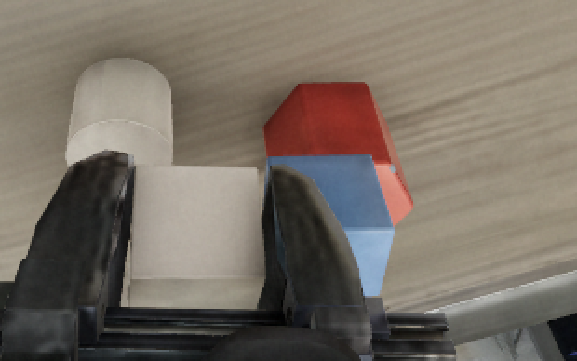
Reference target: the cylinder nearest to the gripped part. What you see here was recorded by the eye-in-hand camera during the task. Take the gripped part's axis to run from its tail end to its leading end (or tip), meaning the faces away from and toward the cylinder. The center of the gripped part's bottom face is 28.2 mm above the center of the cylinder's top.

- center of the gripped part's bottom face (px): x=186, y=235
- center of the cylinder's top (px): x=119, y=158
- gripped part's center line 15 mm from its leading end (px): x=187, y=287
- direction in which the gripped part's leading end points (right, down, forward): [-0.10, -0.74, 0.67]
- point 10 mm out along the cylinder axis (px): x=118, y=183
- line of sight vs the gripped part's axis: 58.7 deg
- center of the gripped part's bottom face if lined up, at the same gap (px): x=114, y=233
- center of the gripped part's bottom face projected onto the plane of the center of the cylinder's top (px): x=184, y=161

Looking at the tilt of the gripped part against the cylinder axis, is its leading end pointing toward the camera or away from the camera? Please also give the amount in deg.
toward, 9.7 deg

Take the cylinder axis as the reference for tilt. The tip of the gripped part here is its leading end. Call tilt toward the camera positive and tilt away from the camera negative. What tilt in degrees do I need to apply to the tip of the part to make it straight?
-9.7°

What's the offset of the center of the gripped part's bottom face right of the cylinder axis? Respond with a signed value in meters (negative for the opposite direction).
0.0185

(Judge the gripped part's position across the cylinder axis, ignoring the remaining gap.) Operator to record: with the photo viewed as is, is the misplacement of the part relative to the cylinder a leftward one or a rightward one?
Rightward

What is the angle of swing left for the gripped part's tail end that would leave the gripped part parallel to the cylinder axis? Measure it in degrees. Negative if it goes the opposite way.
-0.3

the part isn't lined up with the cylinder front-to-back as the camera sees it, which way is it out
back, away from the camera

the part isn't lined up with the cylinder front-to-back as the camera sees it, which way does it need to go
forward, toward the camera
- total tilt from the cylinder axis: 9.7 deg
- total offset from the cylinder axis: 0.0185 m
